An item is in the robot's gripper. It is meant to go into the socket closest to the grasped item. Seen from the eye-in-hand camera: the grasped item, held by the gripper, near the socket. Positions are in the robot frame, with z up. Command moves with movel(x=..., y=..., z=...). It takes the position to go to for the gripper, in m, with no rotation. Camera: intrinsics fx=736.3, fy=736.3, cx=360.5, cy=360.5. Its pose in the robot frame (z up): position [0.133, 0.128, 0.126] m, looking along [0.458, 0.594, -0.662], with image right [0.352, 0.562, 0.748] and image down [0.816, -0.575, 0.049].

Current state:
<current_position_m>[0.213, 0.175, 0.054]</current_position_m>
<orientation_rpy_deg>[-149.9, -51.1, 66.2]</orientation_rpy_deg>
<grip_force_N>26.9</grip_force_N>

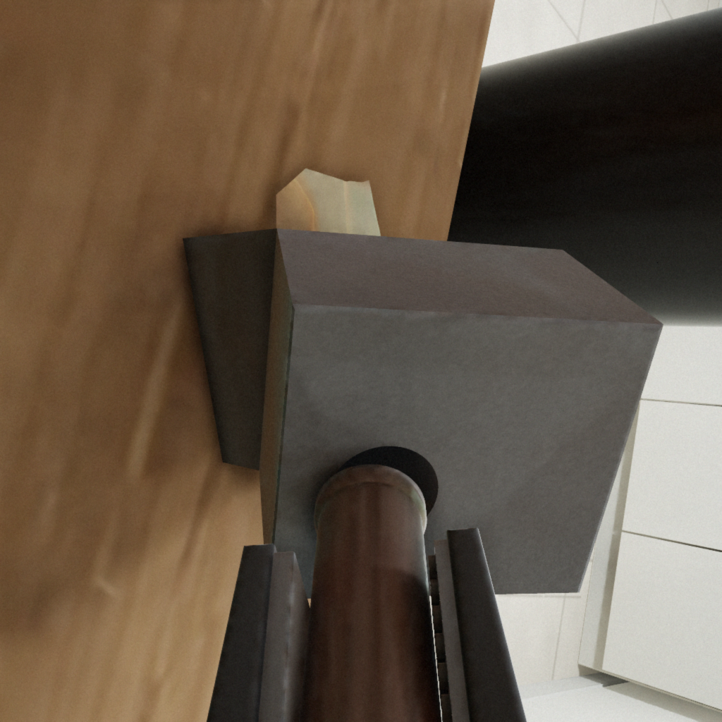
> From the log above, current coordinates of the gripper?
[0.213, 0.175, 0.054]

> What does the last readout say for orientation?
[-149.9, -51.1, 66.2]
